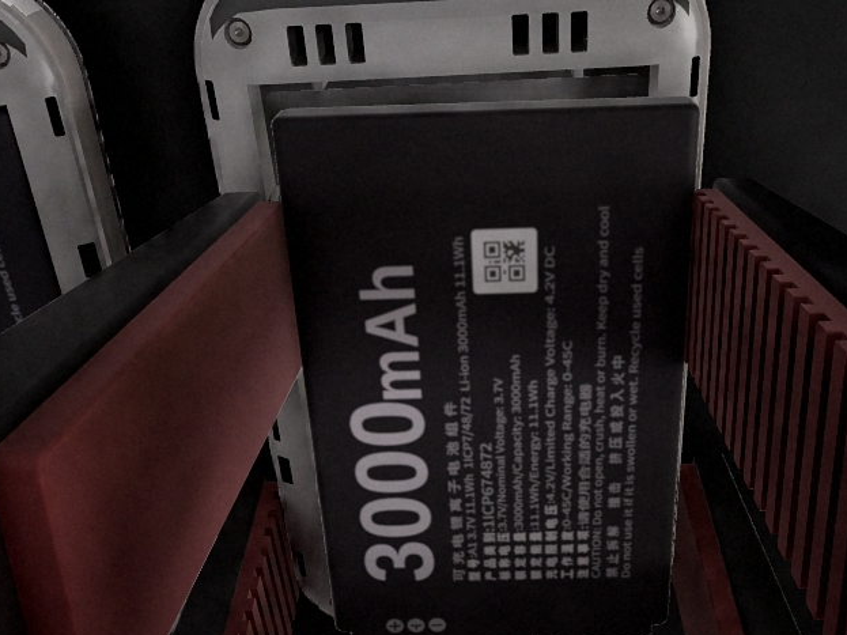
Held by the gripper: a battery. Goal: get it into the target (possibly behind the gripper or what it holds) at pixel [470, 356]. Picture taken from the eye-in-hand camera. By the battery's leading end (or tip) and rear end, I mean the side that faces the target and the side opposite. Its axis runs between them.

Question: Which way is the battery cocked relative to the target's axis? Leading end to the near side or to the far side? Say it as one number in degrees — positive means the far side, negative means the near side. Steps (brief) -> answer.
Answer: If it were straight, the battery would be seen about 32° from end-on
It's seen about 27° from end-on
Its rear end leans 32 - 27 = 5° to the near side, so its leading end points to the far side
Answer: 5
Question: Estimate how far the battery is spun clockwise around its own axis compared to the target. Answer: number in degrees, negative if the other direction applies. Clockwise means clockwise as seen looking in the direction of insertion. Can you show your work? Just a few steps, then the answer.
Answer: Across its leading end, its midline runs from [314, 395] to [675, 385]
Matched to the target, that would run from [314, 398] to [675, 383]
So it's rolled about 1° clockwise
Answer: 1
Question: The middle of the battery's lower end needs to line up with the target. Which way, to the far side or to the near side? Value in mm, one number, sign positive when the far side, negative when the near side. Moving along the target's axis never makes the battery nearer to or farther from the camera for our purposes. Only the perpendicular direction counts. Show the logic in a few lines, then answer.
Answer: Leading end at [494, 390], target at [470, 356]
Gap along the axis ≈ 7.5 mm
Pushed straight in, it lands at [492, 362]
Its miss has a component of 7.2 px to the far side
Scale that way ≈ 6.14 px/mm
Offset = 7.2 / 6.14 = 1.2 mm
Answer: -1.2
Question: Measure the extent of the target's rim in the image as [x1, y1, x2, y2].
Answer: [243, 60, 661, 574]
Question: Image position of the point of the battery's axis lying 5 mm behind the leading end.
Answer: [494, 408]
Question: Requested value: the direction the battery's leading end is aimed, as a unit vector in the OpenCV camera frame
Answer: [0.00, -0.45, 0.89]
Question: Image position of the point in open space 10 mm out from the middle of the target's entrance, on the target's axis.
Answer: [470, 393]
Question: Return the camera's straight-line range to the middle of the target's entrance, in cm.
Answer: 13.9 cm
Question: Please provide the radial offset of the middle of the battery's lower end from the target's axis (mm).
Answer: 3.4
